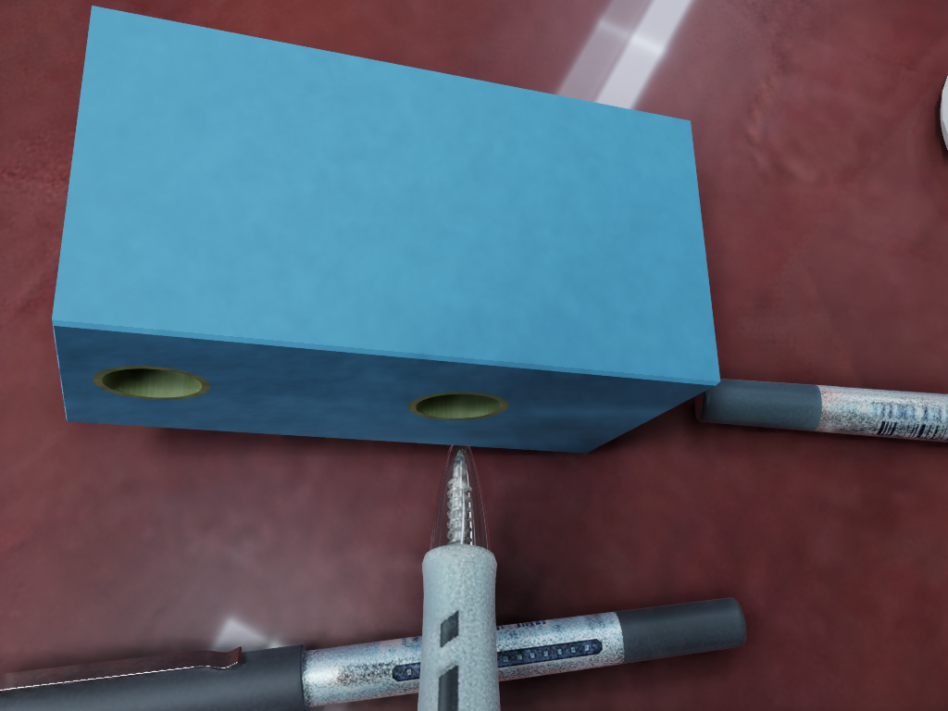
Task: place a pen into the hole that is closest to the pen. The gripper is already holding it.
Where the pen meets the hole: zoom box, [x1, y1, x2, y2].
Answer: [330, 261, 780, 711]
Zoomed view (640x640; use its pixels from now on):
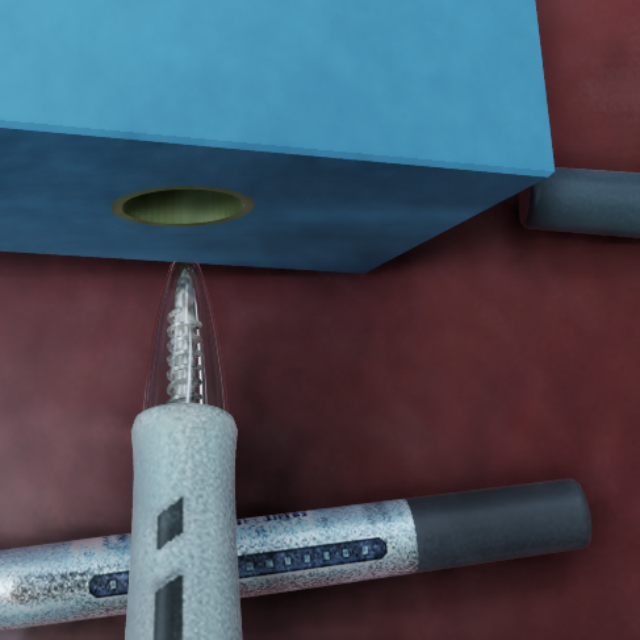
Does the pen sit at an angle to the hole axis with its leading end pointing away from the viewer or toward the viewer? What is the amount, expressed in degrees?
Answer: 10 deg away
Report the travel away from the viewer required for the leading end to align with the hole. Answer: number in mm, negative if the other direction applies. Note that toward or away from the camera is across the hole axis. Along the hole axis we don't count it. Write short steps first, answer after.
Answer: Leading end at [184, 262], hole at [182, 207]
Gap along the axis ≈ 7.7 mm
Pushed straight in, it lands at [183, 193]
Its miss has a component of 13.4 px toward the viewer
Scale that way ≈ 2.55 px/mm
Offset = 13.4 / 2.55 = 5.3 mm
Answer: +5.3
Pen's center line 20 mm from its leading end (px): [184, 444]
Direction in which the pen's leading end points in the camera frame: [-0.01, -0.88, 0.48]
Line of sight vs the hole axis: 74 deg
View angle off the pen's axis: 66 deg
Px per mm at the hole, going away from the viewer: 2.5
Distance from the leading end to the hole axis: 5.3 mm
